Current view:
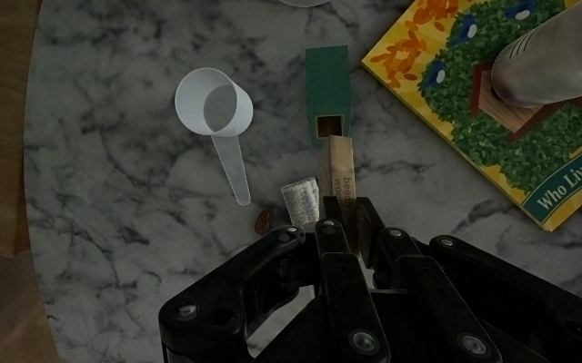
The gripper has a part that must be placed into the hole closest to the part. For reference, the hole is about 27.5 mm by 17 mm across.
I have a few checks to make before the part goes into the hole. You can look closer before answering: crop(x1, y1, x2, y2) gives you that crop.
crop(250, 70, 390, 210)
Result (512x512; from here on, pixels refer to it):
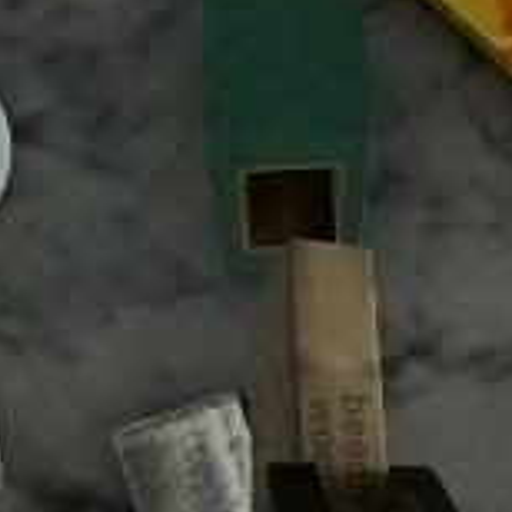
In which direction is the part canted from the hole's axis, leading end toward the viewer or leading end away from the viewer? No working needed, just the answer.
away
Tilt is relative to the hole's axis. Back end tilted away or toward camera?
toward
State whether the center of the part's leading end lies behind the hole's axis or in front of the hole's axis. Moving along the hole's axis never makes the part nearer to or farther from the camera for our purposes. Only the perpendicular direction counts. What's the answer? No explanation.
in front
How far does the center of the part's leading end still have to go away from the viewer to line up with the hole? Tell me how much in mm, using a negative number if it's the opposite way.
+4.1
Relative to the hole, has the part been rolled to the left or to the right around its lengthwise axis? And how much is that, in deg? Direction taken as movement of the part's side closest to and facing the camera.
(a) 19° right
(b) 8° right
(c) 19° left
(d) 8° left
a
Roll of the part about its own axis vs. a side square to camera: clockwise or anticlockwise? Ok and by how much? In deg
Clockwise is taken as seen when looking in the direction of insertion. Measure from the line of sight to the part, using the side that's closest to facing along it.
clockwise, 20°
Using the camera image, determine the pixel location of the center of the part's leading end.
(306, 279)
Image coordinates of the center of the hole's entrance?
(290, 210)
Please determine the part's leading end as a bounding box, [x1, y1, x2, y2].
[246, 235, 372, 318]
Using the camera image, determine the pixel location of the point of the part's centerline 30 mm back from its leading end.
(313, 436)
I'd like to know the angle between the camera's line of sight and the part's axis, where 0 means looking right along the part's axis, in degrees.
59°
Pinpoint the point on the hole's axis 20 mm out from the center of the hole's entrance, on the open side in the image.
(294, 309)
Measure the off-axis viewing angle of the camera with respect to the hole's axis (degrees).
60°
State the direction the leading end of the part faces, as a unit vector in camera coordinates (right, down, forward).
[0.02, -0.91, 0.42]
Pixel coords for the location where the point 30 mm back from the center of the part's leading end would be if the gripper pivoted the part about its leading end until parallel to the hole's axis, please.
(313, 441)
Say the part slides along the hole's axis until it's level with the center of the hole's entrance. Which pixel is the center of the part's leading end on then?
(302, 198)
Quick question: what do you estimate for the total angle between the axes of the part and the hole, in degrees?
5°
